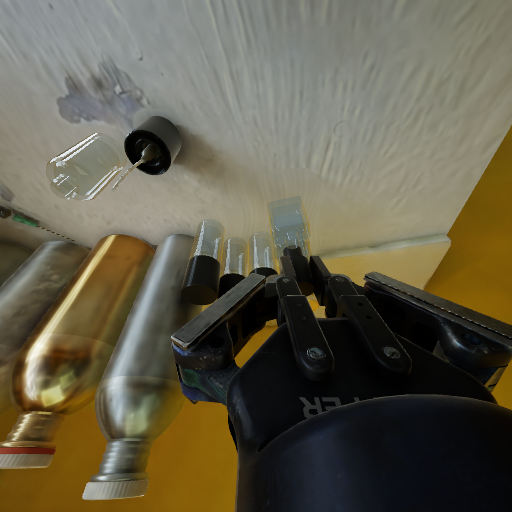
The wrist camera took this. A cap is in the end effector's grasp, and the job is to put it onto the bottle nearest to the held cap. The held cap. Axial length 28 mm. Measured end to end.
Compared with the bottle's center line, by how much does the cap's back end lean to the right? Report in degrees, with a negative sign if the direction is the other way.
-1
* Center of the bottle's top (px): x=293, y=244
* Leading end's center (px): x=296, y=263
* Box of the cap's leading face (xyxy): [285, 255, 308, 271]
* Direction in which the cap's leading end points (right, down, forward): [-0.01, -0.69, 0.72]
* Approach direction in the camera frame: [-0.03, -0.71, 0.70]
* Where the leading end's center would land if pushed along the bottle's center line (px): x=292, y=245
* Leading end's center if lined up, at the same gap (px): x=296, y=262
